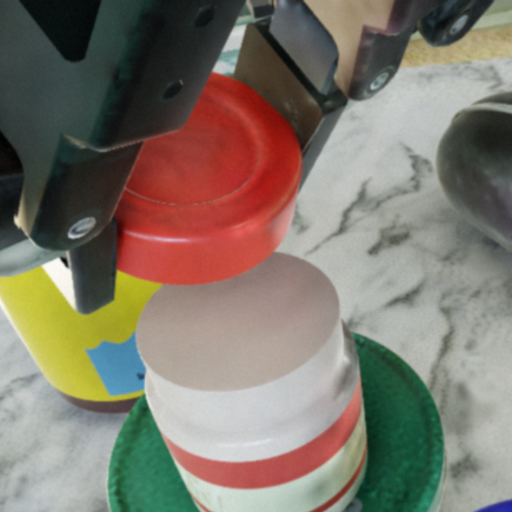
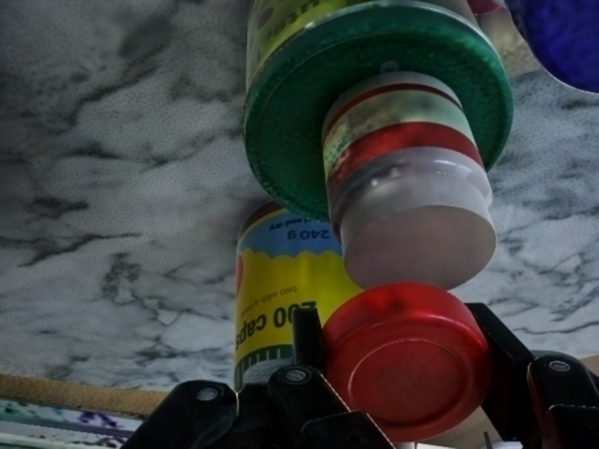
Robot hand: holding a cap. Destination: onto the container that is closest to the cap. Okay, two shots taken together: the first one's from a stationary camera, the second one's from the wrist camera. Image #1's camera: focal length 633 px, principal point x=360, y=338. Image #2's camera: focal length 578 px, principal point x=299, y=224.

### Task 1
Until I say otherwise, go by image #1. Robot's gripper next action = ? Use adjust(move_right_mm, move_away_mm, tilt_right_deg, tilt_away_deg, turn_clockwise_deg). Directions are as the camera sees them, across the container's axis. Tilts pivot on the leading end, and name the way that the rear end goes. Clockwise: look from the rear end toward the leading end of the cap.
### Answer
adjust(3.7, -20.4, -10, 18, 0)
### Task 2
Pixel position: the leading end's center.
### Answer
x=183, y=194
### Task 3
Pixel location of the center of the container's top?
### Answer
x=237, y=312
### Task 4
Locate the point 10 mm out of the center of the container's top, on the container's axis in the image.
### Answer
x=227, y=273
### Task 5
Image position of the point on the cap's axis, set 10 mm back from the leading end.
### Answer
x=181, y=156
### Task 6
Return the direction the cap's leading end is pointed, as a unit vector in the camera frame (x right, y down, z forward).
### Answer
[-0.20, 0.50, 0.84]
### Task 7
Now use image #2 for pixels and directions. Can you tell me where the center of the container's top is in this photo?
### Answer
x=420, y=256
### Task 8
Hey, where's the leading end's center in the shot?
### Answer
x=397, y=349
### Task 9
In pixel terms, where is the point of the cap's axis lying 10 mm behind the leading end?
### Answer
x=404, y=375
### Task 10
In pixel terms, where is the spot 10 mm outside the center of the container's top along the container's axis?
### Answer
x=427, y=288
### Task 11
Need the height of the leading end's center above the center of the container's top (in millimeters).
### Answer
15.7
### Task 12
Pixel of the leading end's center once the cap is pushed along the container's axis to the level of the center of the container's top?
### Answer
x=388, y=300
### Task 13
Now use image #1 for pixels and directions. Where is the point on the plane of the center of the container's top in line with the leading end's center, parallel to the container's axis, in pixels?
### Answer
x=202, y=257
